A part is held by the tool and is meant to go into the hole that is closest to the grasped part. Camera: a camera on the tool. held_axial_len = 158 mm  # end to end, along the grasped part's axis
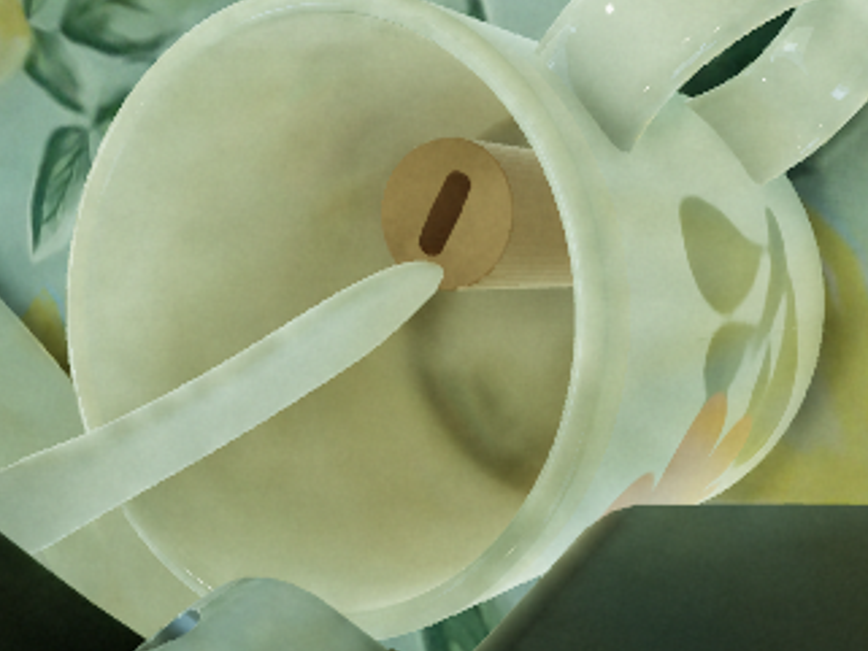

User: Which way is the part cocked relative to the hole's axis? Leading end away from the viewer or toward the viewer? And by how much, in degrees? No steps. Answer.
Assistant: 8° away
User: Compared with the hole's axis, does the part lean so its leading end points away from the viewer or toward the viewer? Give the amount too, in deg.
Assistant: 8° away
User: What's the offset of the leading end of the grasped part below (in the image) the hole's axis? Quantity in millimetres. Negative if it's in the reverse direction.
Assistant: +9.1
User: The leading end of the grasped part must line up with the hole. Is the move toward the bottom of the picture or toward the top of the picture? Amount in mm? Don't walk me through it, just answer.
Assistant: 9.1 mm up
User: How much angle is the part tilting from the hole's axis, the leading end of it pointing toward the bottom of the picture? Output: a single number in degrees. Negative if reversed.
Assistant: -12
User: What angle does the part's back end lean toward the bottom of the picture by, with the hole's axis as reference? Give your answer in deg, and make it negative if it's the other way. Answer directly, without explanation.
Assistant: +12
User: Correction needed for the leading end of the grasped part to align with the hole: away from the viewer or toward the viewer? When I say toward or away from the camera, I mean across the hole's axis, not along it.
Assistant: Away
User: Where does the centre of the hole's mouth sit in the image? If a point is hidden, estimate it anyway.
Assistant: [444, 213]
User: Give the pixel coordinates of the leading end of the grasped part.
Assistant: [437, 274]
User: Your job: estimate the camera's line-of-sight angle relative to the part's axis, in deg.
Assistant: 26
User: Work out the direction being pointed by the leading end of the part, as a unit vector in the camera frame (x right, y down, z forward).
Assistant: [0.39, -0.26, 0.88]
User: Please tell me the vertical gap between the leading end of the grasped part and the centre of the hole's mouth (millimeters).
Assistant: 8.7
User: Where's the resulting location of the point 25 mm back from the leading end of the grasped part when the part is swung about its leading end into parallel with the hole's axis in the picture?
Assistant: [339, 275]
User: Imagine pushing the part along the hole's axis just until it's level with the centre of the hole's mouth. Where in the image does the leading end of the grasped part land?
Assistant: [466, 274]
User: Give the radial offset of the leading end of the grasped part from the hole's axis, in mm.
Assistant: 10.0
